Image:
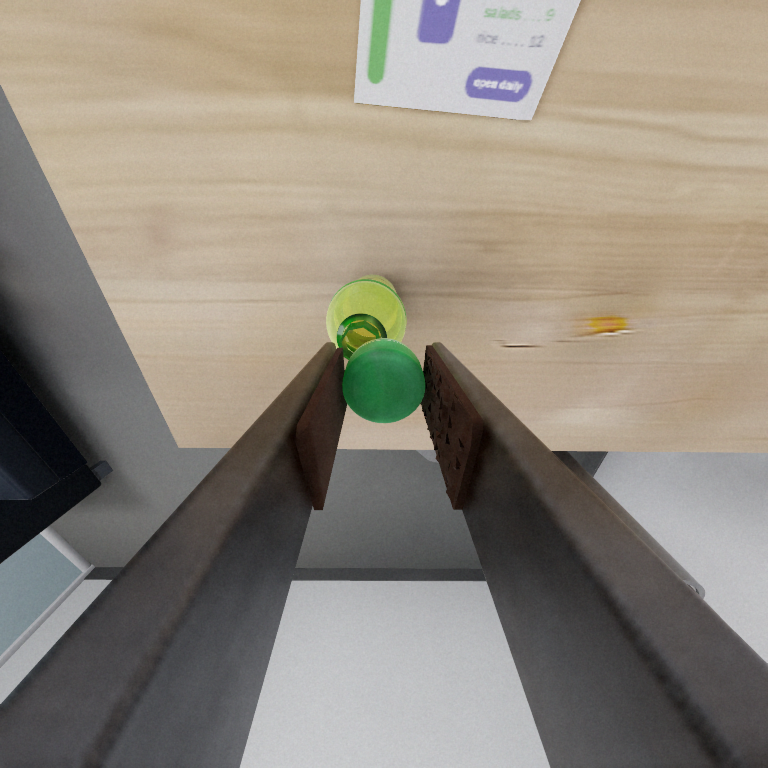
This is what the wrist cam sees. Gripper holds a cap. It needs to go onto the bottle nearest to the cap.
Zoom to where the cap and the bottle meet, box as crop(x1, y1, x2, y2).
crop(310, 260, 470, 420)
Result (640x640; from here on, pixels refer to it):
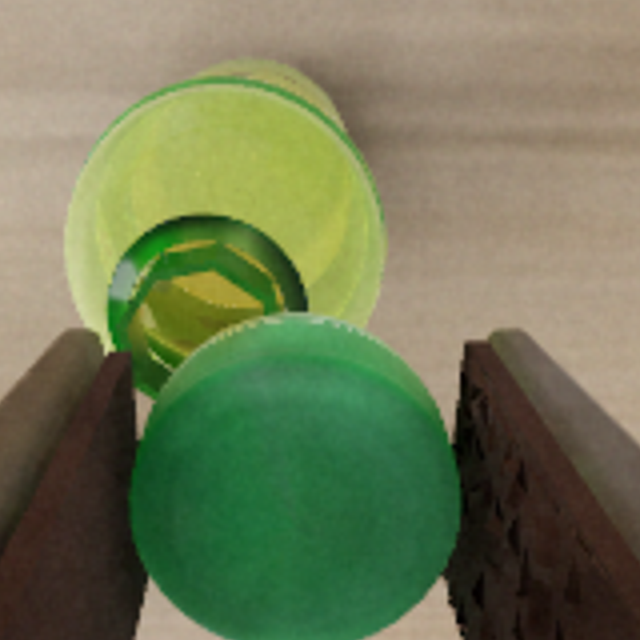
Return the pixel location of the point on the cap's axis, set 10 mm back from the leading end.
x=295, y=497
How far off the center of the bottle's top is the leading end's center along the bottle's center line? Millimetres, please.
45.4 mm
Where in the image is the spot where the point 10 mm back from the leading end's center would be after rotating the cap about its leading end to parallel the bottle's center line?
x=294, y=498
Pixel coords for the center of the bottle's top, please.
x=200, y=343
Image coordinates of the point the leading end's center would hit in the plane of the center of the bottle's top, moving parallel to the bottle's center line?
x=294, y=324
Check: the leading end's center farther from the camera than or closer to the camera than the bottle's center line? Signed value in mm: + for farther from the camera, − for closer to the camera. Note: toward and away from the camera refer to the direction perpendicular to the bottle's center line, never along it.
-5.2
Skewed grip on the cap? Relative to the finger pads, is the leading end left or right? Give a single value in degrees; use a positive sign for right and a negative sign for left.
0.6
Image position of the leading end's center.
x=294, y=453
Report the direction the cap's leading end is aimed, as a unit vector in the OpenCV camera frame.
[-0.01, -0.44, 0.90]
